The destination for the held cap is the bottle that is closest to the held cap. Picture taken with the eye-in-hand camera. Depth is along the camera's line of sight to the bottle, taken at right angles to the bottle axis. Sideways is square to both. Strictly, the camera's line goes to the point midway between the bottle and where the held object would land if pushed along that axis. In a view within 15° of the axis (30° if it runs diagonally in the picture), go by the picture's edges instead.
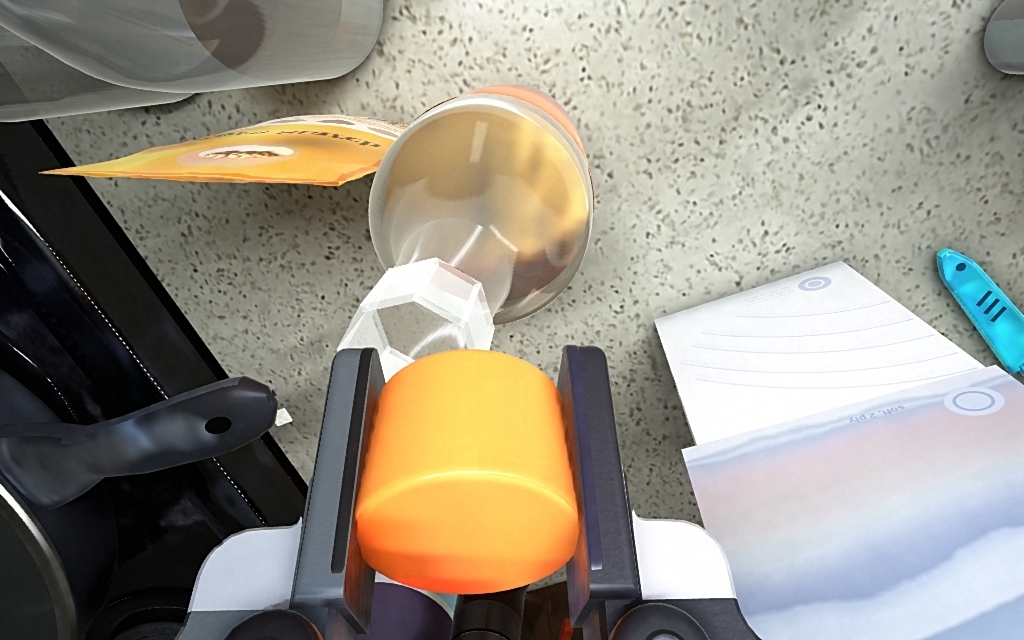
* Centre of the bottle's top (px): (410, 361)
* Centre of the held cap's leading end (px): (470, 414)
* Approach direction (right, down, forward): [0.08, -0.40, 0.91]
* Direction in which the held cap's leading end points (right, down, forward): [-0.04, -0.65, 0.76]
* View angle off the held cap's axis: 49 degrees
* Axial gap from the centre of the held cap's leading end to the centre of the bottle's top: 7.8 mm
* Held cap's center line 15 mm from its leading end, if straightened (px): (456, 472)
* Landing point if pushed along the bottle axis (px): (477, 389)
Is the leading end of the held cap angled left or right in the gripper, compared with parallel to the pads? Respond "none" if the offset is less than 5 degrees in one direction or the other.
none
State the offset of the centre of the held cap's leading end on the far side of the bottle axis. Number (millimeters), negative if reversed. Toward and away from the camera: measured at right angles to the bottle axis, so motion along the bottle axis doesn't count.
0.9
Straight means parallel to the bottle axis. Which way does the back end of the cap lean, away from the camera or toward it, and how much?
Away from the camera, 14 degrees.
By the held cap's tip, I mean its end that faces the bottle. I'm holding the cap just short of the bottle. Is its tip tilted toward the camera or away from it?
Toward the camera.
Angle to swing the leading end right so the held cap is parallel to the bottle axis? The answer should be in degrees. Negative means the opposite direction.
12
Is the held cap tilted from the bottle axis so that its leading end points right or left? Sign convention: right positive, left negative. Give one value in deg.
-12
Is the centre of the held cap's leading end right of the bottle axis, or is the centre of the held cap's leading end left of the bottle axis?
Right
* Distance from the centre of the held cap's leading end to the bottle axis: 12.7 mm
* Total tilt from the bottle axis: 18 degrees
